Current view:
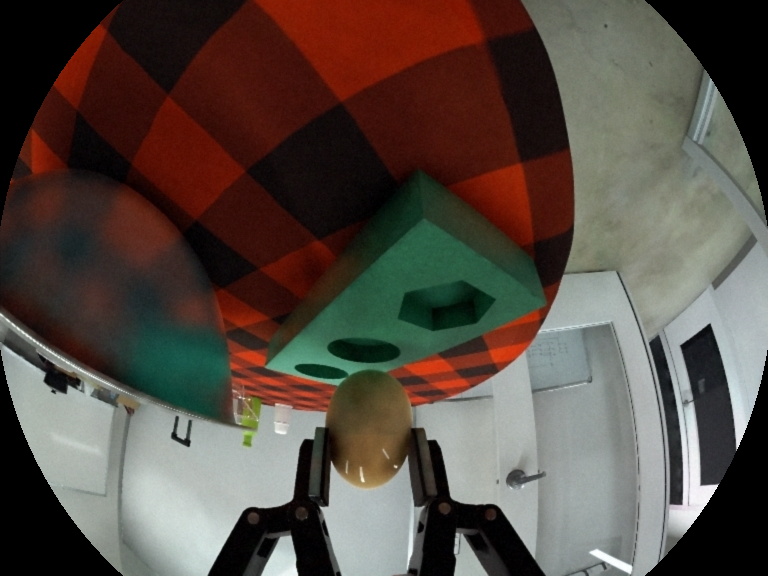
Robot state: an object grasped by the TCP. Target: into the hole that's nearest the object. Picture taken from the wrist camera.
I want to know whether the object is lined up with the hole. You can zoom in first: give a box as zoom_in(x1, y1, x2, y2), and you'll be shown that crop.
zoom_in(280, 290, 500, 510)
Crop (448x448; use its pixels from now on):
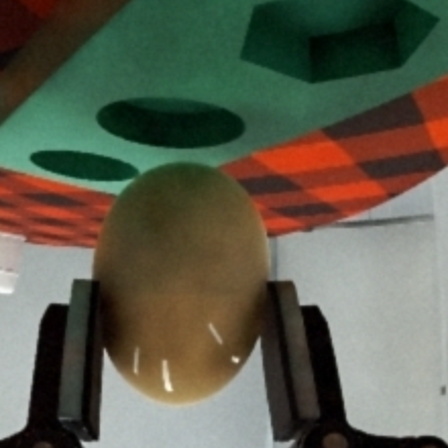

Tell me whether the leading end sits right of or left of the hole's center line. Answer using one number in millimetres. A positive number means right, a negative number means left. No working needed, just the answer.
5.6

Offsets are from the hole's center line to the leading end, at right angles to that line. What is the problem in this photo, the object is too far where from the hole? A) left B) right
B

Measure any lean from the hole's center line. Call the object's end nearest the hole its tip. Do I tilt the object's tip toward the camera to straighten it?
No.

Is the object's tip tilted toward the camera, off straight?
Yes.
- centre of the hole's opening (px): [170, 126]
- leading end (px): [189, 161]
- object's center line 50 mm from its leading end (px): [177, 348]
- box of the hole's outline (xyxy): [96, 97, 245, 148]
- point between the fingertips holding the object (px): [180, 293]
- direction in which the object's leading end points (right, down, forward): [0.06, -0.93, 0.36]
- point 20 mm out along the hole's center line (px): [165, 199]
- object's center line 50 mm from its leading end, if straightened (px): [179, 355]
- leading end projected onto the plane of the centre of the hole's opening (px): [191, 127]
